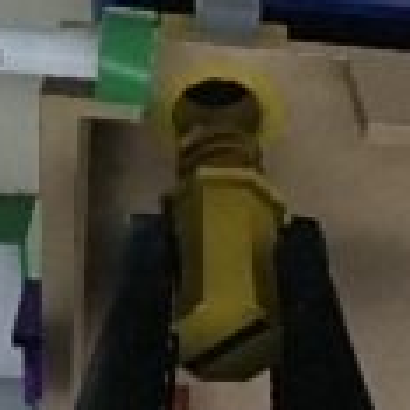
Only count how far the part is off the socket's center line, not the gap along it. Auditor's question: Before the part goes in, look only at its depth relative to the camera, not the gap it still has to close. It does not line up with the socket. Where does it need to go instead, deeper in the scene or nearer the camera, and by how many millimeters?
Nearer the camera, 6.3 mm

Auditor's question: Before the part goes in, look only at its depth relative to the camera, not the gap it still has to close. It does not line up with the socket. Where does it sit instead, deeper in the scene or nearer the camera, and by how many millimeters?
Deeper in the scene, 6.3 mm
